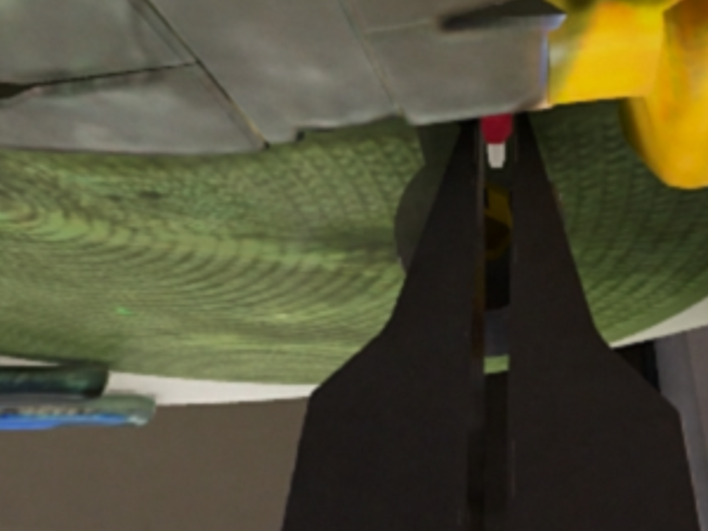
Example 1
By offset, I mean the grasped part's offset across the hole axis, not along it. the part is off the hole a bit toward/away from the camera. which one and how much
away, 6.8 mm

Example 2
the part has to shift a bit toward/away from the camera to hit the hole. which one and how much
toward, 6.8 mm

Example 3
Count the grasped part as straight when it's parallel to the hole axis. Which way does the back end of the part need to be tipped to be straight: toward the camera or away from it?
The back end needs to be tipped away from the camera.

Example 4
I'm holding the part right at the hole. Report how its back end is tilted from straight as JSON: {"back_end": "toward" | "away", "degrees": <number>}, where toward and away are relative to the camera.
{"back_end": "toward", "degrees": 4}

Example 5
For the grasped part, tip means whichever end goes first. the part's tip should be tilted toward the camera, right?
yes

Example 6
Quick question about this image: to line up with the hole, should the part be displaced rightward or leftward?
It should be displaced leftward.

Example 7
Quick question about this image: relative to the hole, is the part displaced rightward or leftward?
It's displaced rightward.

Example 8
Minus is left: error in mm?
3.5 mm
